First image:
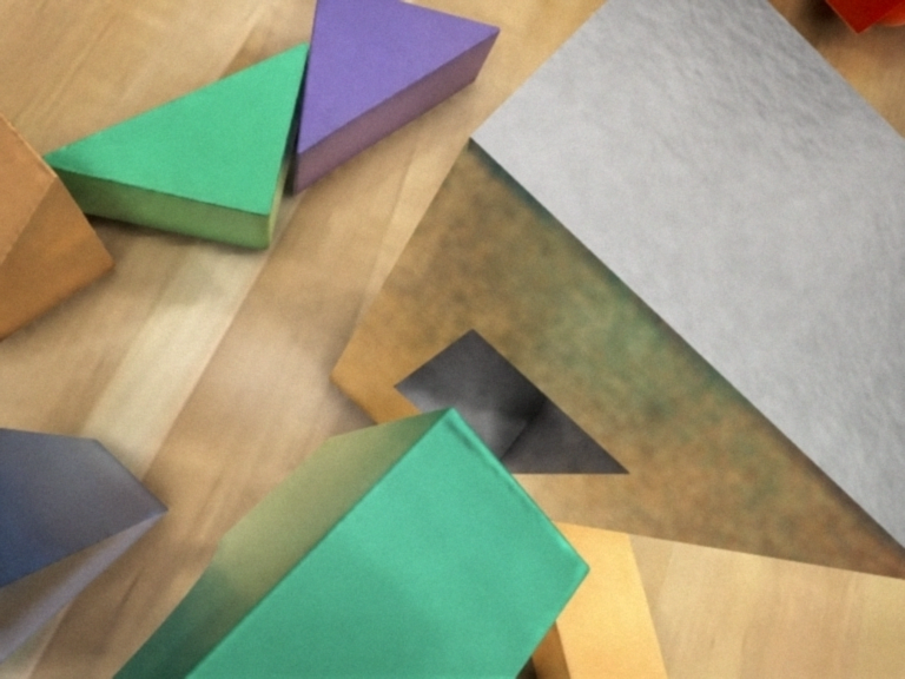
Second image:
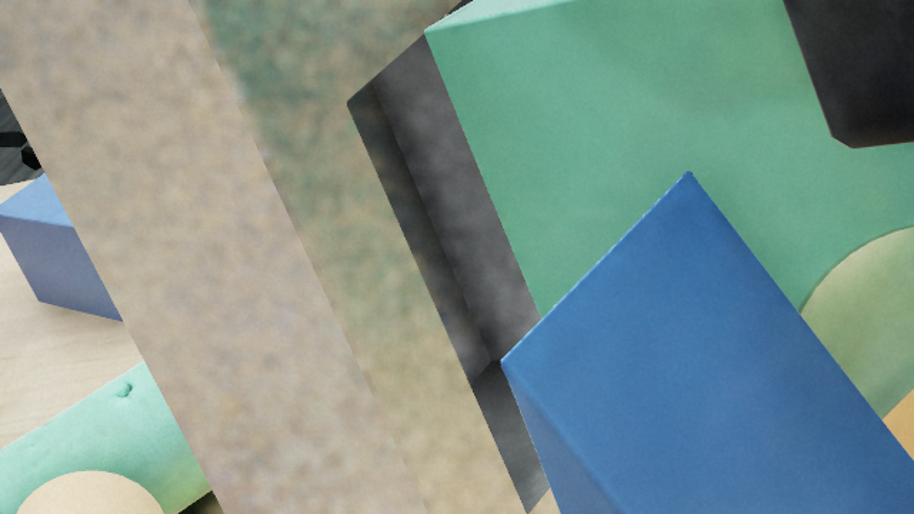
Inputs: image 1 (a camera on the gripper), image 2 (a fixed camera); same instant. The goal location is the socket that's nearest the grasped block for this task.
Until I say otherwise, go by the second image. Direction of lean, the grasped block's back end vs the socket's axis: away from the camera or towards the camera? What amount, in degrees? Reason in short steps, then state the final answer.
Leading end at (593, 211)
50 mm back along its center line: (861, 189)
If it were straight, that would be at (893, 212)
The difference has a component of 28.0 px towards the camera
At about 3.65 px/mm, that's 28.0 / 3.65 = 7.7 mm
Its back end leans asin(7.7 / 50) = 9° that way, so its leading end points away from the camera
Final answer: 9 degrees towards

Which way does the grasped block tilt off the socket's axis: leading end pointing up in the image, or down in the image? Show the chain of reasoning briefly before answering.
Leading end at (593, 211)
50 mm back along its center line: (861, 189)
If it were straight, that would be at (893, 212)
The difference has a component of 22.0 px up in the image
At about 7.53 px/mm, that's 22.0 / 7.53 = 2.9 mm
Its back end leans asin(2.9 / 50) = 3° that way, so its leading end points down in the image
Final answer: Down

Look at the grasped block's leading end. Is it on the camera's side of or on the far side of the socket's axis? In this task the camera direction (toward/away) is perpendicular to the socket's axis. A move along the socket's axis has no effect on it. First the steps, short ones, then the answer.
The second image: leading end at (593, 211), socket at (509, 249)
The first image: leading end at (432, 486), socket at (483, 419)
Let g be the gap along the axis, d the offset away from the second image's camera, and s the offset downward in the second image
s ≈ -6.1 mm
In the second image it looks 12.7 mm out along the axis: 0.78 g + 0.63 d + 0.01 s = 12.7
In the first image it looks 0.3 mm across the axis (right is positive): 0.7 d - 0.71 s = 0.3
Solving: g = 21.0 mm, d = -5.8 mm
Final answer: Camera's side

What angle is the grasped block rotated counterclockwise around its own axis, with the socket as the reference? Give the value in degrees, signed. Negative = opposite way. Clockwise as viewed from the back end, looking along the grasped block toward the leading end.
-7
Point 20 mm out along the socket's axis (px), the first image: (431, 486)
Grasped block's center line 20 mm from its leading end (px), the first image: (366, 558)
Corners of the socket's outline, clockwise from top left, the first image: (392, 386), (472, 328), (631, 474), (490, 474)
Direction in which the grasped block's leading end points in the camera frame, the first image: [0.64, -0.61, 0.46]
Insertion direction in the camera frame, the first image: [0.62, -0.71, 0.33]
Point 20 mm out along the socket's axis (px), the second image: (610, 251)
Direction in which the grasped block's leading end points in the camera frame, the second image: [-0.65, 0.04, 0.76]
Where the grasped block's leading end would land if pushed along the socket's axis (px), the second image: (486, 211)
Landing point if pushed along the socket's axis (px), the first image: (491, 412)

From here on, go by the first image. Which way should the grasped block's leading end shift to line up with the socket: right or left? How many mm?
0.3 mm left
